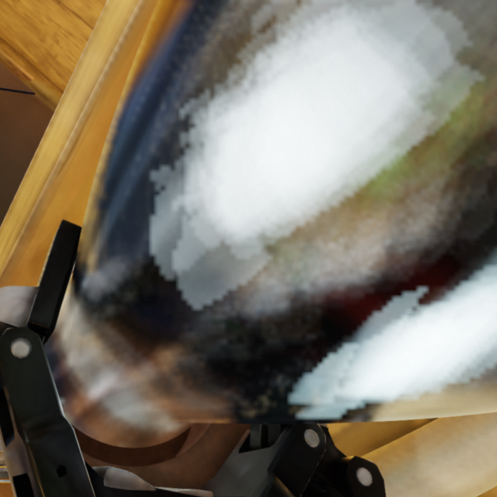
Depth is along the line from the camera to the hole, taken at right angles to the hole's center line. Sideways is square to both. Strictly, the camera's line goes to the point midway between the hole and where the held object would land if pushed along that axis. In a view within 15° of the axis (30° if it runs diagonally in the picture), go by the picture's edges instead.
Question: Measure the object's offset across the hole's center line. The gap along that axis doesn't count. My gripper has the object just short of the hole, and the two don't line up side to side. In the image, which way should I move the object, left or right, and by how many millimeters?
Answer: Right, 3.2 mm

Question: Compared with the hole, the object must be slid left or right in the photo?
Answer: Right

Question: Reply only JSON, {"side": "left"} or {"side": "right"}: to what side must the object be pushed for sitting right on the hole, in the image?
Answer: {"side": "right"}

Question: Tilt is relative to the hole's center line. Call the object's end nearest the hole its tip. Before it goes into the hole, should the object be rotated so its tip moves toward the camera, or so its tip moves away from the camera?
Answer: It should be rotated so its tip moves toward the camera.

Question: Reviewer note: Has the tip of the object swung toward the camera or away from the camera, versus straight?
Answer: The tip has swung 4° away from the camera.

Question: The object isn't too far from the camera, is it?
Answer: Yes, it is.

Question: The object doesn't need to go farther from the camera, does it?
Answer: No, it doesn't.

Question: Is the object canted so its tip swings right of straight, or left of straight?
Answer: Left
